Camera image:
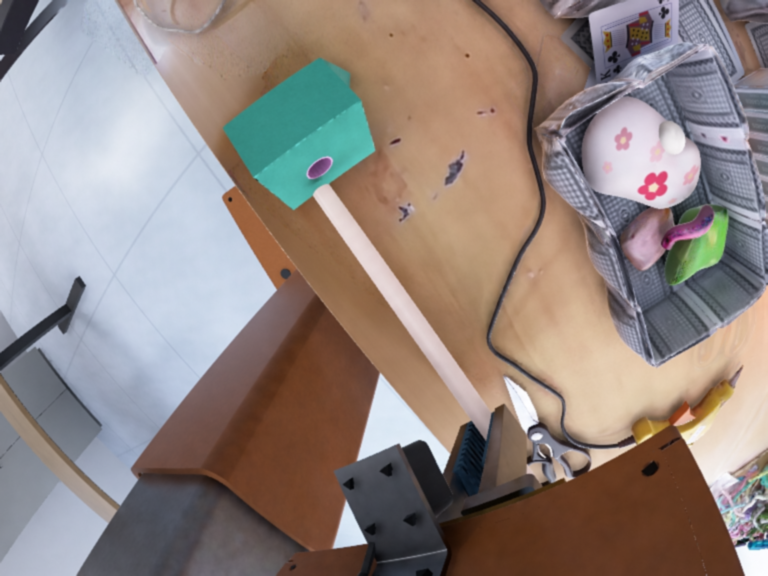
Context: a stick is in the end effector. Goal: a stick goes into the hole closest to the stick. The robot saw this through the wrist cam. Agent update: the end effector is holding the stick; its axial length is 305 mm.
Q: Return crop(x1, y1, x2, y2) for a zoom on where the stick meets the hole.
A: crop(290, 140, 410, 260)
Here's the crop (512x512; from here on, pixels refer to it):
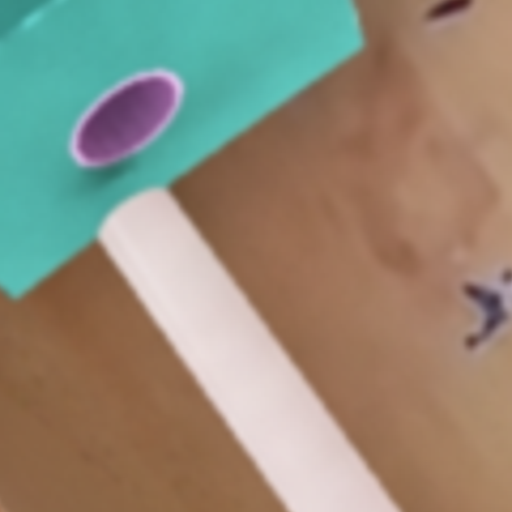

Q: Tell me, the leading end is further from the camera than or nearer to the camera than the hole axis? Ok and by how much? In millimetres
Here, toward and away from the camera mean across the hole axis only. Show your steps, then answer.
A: Leading end at (134, 215), hole at (127, 119)
Gap along the axis ≈ 8.1 mm
Pushed straight in, it lands at (101, 171)
Its miss has a component of 26.6 px further from the camera
Scale that way ≈ 3.62 px/mm
Offset = 26.6 / 3.62 = 7.3 mm
Answer: Further, 7.3 mm

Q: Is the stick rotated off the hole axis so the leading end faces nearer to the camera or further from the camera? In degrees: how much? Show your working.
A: Leading end at (134, 215)
30 mm back along its center line: (261, 393)
If it were straight, that would be at (264, 393)
The difference has a component of 1.3 px nearer to the camera
At about 2.41 px/mm, that's 1.3 / 2.41 = 0.5 mm
Its tail end leans asin(0.5 / 30) = 1° that way, so its leading end points further from the camera
Answer: Further, 1°

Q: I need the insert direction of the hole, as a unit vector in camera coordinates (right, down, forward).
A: [-0.58, -0.80, 0.12]
